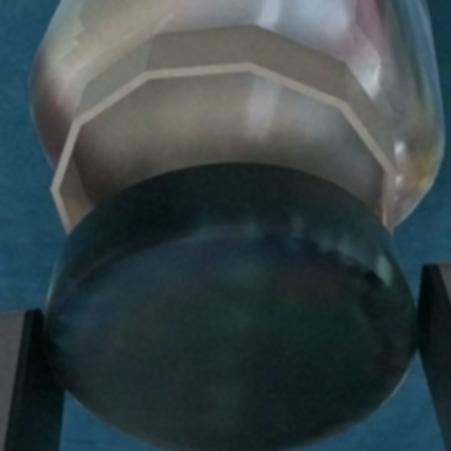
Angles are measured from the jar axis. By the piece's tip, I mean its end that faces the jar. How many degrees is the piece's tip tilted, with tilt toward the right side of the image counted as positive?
-7°

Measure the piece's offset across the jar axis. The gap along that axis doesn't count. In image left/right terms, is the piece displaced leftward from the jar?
No

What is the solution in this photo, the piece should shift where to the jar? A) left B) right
A

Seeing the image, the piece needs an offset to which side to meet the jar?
The left

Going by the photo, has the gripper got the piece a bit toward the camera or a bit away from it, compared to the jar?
A bit away from the camera, 17.0 mm.

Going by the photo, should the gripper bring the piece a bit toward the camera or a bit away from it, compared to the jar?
A bit toward the camera, 17.0 mm.

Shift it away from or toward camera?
Toward

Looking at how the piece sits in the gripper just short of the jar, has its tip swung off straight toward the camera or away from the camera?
Its tip has swung 2° away from the camera.

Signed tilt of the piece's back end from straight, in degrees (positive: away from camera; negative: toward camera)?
-2°

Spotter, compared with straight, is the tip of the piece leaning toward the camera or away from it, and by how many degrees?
Away from the camera, 2°
